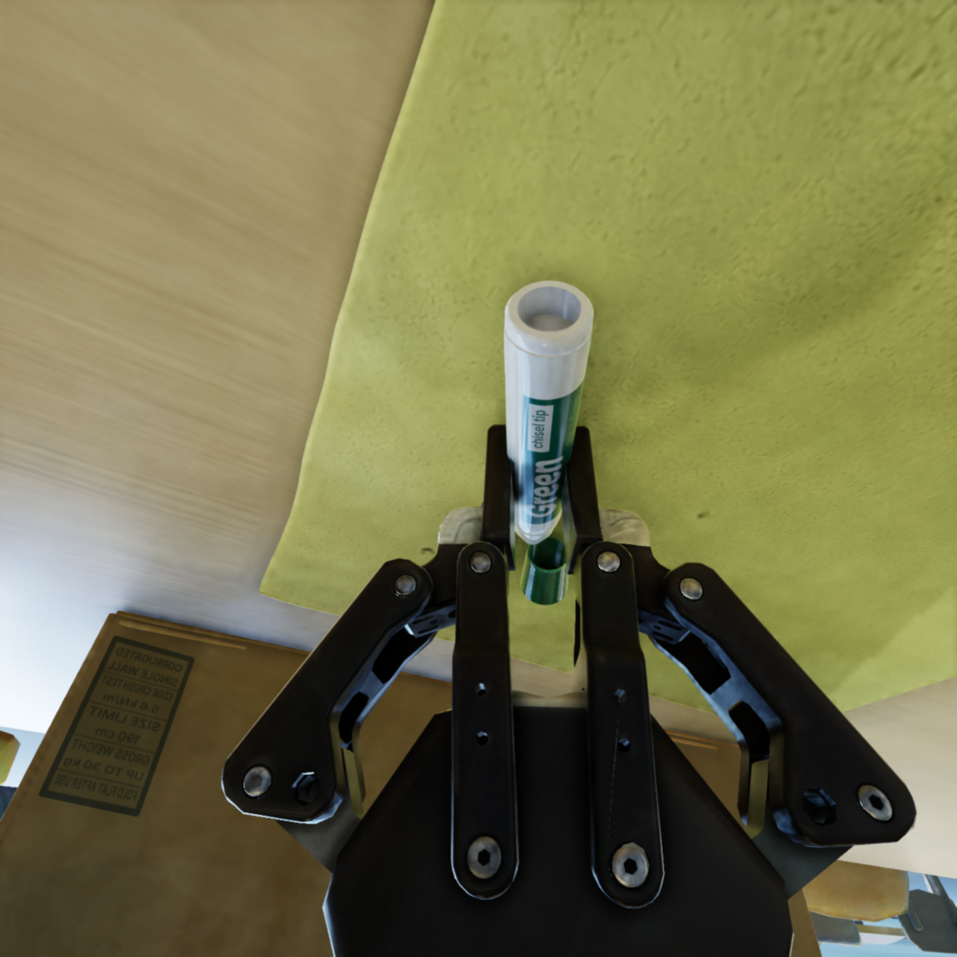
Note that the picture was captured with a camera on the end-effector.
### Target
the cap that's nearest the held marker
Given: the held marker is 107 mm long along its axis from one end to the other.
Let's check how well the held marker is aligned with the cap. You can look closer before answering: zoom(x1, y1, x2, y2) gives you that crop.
zoom(440, 420, 630, 610)
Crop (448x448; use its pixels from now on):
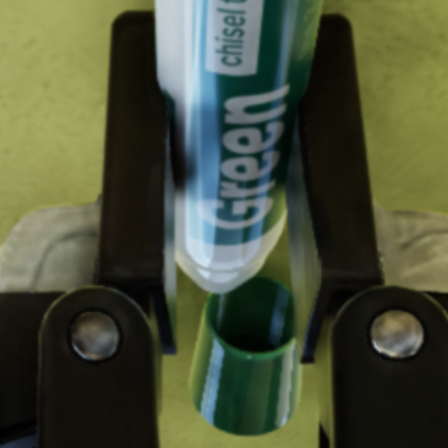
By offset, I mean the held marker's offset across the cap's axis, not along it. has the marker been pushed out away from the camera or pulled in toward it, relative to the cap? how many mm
pushed out away from the camera, 1.5 mm
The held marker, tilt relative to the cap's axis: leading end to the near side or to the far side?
Far side
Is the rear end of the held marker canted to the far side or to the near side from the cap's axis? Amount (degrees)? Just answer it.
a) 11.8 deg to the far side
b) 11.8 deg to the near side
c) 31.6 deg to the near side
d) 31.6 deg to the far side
b
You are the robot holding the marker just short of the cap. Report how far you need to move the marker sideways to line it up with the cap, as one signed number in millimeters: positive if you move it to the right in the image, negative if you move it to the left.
+6.4 mm
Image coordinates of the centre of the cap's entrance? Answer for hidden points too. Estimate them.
[254, 313]
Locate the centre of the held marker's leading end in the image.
[218, 269]
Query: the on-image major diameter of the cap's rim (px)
93 px
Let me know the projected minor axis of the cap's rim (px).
76 px
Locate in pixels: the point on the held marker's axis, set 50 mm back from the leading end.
[230, 100]
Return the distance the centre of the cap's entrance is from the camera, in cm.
20.4 cm
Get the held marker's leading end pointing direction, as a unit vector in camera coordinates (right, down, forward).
[0.06, 0.50, 0.86]
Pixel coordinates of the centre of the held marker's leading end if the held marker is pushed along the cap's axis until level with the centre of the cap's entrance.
[215, 300]
